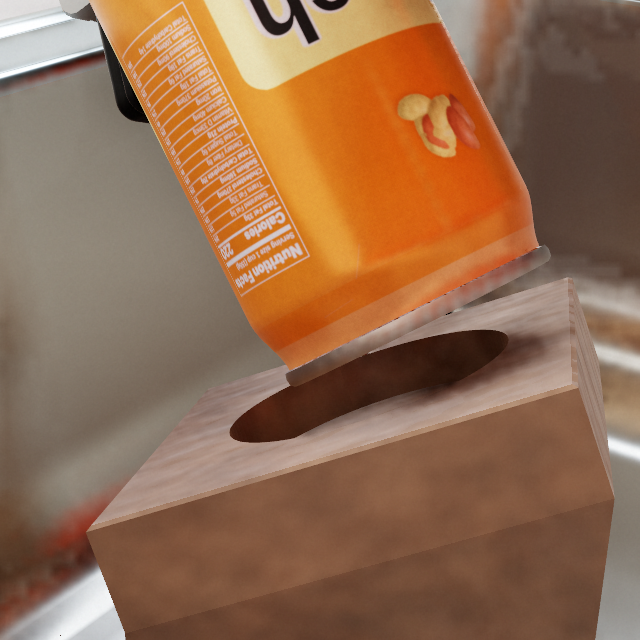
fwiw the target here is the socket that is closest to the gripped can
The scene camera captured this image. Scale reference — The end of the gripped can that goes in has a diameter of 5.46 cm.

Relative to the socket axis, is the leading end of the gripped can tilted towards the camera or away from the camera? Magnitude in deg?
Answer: Towards, 10°

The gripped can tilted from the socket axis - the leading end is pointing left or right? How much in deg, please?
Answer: Right, 7°

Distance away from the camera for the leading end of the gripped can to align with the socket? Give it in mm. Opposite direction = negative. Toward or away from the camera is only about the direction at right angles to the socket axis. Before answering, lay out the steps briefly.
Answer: Leading end at [421, 323], socket at [367, 383]
Gap along the axis ≈ 9.4 mm
Pushed straight in, it lands at [437, 371]
Its miss has a component of 11.1 px towards the camera
Scale that way ≈ 1.12 px/mm
Offset = 11.1 / 1.12 = 9.9 mm
Answer: 9.9

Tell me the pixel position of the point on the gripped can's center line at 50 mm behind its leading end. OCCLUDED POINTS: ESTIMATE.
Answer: [299, 79]

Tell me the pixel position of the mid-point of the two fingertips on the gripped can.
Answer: [279, 65]

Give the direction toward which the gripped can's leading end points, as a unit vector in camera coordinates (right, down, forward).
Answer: [0.45, 0.89, -0.02]

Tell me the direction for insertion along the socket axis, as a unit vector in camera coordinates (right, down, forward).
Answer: [0.33, 0.93, 0.16]

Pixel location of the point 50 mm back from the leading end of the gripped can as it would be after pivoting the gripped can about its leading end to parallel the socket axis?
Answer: [331, 61]

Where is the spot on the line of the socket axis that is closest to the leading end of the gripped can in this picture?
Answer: [351, 337]

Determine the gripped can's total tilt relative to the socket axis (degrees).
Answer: 12°
